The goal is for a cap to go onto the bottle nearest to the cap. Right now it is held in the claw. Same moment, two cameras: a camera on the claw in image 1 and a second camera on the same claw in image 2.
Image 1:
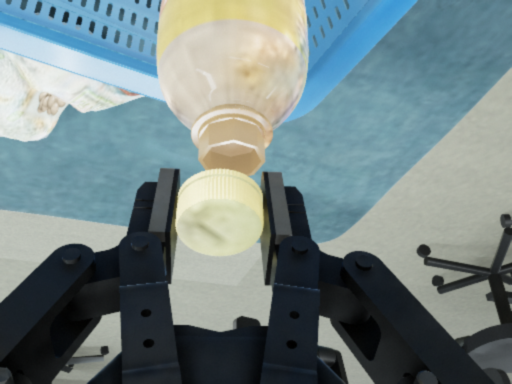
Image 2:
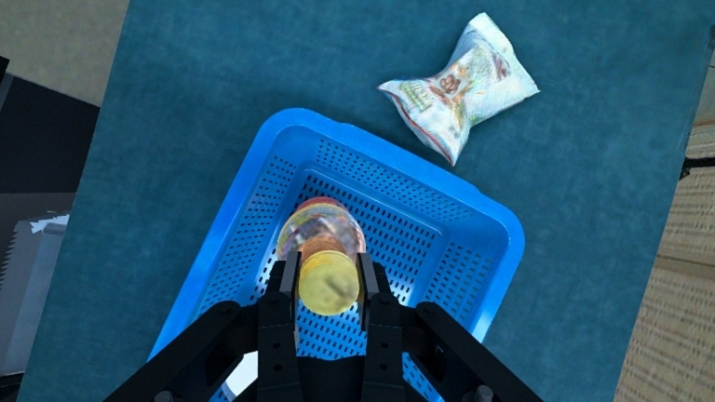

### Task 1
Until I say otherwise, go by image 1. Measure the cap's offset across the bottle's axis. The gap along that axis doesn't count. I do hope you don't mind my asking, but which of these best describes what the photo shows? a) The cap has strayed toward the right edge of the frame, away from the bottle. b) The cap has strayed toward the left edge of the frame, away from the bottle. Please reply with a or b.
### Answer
b

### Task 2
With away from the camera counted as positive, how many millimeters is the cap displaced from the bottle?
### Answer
-2 mm

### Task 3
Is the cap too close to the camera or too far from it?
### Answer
Too close

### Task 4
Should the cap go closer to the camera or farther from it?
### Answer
Farther

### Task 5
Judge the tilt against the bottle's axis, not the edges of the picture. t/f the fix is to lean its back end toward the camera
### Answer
false

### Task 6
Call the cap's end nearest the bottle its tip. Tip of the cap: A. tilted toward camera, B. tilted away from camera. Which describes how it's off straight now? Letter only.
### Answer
B

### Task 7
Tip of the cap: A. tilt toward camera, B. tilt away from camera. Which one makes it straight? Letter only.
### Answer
A
